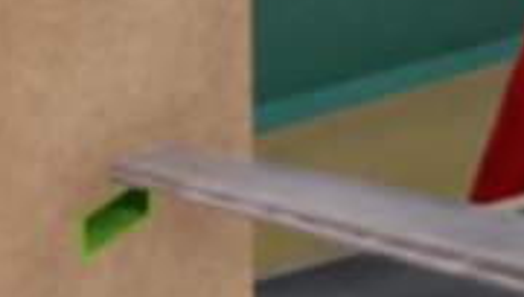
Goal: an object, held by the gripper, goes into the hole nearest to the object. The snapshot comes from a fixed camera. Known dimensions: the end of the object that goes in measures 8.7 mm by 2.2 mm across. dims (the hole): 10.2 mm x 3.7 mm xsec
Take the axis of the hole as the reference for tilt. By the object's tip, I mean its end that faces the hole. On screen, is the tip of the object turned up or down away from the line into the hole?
up
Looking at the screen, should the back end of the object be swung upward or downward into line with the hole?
upward
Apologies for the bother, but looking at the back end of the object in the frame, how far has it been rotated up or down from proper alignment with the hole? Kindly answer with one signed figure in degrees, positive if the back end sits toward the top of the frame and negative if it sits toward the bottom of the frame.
-4°
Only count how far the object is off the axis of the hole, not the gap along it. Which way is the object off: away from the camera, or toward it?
toward
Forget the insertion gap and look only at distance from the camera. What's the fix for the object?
Move it away from the camera.
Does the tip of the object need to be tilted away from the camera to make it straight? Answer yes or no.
no
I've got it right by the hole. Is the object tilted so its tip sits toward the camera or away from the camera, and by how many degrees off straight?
Tip away from the camera, 10°
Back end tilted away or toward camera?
toward
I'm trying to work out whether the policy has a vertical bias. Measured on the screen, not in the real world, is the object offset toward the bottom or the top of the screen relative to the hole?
Top
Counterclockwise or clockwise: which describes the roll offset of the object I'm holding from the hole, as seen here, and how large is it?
Clockwise, 9°.
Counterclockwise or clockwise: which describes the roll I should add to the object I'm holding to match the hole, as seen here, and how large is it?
Counterclockwise, 9°.
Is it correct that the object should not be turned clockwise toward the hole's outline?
Yes
